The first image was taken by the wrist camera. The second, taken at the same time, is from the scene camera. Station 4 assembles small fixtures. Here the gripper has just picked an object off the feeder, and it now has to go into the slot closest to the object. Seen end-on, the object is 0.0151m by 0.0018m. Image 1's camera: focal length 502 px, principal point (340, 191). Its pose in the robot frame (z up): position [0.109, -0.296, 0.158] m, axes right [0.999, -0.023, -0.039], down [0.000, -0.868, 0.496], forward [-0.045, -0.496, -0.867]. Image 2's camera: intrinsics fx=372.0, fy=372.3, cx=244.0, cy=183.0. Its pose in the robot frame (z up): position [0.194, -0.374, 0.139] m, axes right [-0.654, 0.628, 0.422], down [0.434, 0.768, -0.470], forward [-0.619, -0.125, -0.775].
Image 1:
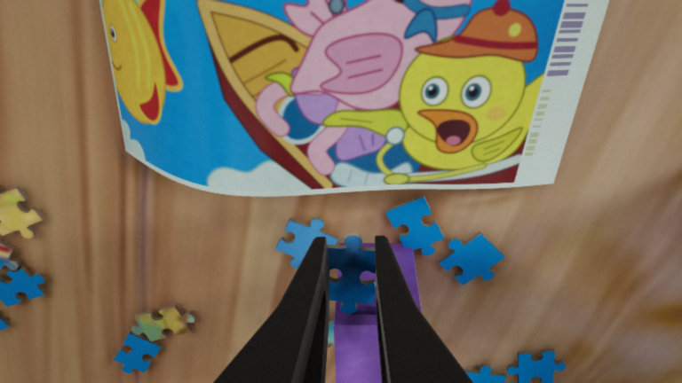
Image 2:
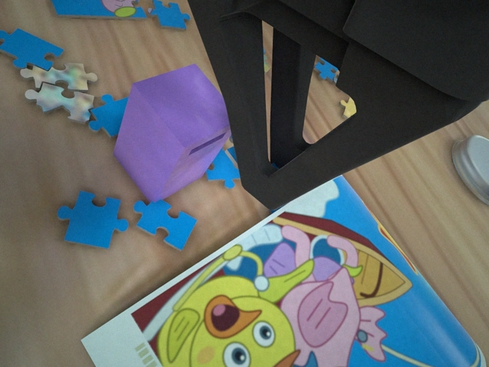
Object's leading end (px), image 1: (348, 311)
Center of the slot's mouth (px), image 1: (378, 310)
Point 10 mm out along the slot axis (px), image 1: (379, 286)
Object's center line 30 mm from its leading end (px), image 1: (353, 234)
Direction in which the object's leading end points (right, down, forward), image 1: [-0.04, 0.86, 0.51]
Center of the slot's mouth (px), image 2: (207, 143)
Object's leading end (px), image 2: (232, 133)
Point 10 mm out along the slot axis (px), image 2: (225, 164)
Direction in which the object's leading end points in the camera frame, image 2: [-0.59, -0.79, 0.17]
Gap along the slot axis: 2.0 mm
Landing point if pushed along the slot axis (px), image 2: (229, 129)
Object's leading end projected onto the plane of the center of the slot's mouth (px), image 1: (348, 316)
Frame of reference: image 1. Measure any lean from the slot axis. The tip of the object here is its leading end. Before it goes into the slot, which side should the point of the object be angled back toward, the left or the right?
It should be angled back toward the right.
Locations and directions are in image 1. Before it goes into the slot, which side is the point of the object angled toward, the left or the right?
It's angled toward the left.
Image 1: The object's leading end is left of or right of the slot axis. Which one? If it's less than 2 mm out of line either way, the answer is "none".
Left
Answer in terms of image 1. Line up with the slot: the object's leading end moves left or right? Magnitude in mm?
Right, 9.6 mm
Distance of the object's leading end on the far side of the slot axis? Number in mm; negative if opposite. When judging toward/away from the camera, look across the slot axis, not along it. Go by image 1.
-2.9
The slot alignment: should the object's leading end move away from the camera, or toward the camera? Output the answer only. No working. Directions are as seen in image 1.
Away
